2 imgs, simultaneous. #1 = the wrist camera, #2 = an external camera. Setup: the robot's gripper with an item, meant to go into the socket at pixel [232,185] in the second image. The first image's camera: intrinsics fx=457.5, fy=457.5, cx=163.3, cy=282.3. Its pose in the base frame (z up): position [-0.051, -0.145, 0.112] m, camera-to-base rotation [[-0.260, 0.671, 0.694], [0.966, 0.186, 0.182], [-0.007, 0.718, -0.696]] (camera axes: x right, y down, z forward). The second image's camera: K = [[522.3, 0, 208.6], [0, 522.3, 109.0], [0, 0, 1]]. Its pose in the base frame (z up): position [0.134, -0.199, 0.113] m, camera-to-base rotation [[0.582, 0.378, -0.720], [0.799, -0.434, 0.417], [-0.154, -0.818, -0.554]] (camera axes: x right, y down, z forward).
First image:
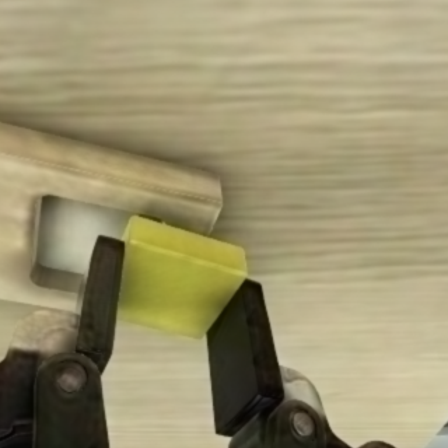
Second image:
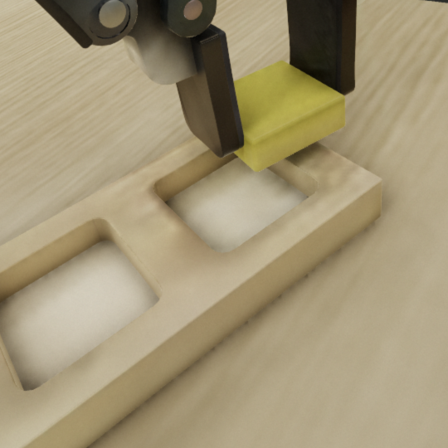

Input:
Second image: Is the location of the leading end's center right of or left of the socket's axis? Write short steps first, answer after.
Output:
Leading end at [272, 126], socket at [232, 185]
Gap along the axis ≈ 5.8 mm
Pushed straight in, it lands at [273, 141]
Its miss has a component of 46.4 px right
Scale that way ≈ 3.44 px/mm
Offset = 46.4 / 3.44 = 13.5 mm
So: right

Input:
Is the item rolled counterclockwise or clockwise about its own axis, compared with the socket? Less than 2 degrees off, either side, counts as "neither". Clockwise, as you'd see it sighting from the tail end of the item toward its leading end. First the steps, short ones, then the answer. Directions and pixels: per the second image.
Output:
Across its leading end, its midline runs from [227, 148] to [313, 105]
Matched to the socket, that would run from [230, 151] to [310, 103]
So it's rolled about 6° clockwise
So: clockwise

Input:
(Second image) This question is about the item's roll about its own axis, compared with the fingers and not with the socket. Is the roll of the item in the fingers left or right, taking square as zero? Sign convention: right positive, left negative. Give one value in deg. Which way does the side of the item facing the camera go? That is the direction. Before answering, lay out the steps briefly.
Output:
Across its leading end, its midline runs from [227, 148] to [313, 105]
Square in the fingers, that would run from [227, 148] to [313, 105]
So it's rolled about 0°
So: 0

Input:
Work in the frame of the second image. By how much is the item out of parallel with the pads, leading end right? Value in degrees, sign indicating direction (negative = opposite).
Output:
0

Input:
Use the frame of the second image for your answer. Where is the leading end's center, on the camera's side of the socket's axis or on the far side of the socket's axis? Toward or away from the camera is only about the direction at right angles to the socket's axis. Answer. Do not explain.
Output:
far side

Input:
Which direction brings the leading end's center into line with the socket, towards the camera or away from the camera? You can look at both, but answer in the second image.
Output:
towards

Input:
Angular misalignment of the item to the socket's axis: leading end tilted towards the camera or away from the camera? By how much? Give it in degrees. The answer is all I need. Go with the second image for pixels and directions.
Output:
0 degrees
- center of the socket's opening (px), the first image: [94, 255]
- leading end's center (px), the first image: [169, 268]
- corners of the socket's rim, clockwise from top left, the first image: [36, 191], [170, 220], [140, 305], [28, 285]
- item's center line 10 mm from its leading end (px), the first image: [169, 294]
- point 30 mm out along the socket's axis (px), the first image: [81, 338]
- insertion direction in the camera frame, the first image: [0.01, -0.72, 0.70]
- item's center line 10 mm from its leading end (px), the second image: [269, 98]
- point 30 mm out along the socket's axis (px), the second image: [217, 95]
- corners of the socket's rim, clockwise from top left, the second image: [146, 185], [241, 130], [325, 184], [221, 258]
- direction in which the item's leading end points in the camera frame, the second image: [0.15, 0.82, 0.55]
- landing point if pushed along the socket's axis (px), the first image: [169, 254]
